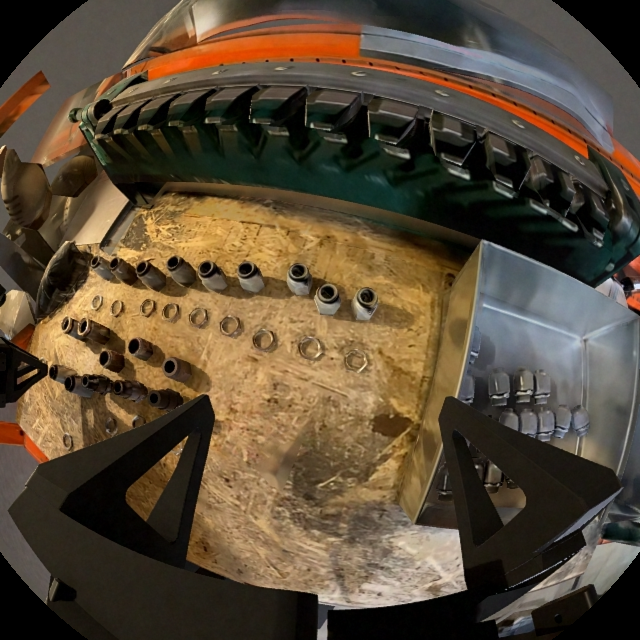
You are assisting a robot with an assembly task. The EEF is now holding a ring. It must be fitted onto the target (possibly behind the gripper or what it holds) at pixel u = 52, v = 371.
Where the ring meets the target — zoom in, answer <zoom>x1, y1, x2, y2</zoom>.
<zoom>0, 310, 100, 410</zoom>
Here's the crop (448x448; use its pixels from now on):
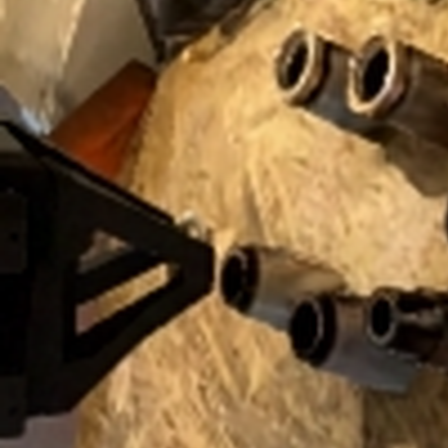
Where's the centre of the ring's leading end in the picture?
(193, 258)
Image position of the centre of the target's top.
(233, 275)
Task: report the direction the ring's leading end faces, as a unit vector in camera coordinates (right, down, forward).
[-0.01, 0.33, 0.95]
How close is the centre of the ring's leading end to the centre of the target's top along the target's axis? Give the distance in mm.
18.7 mm
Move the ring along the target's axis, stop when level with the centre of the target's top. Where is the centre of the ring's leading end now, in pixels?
(234, 270)
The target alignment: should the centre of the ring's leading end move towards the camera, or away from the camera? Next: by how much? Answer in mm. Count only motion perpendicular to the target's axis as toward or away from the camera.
Can't tell exactly from this view: probably between 2.0 mm towards and 12.0 mm away. A closer look or another angle would help.
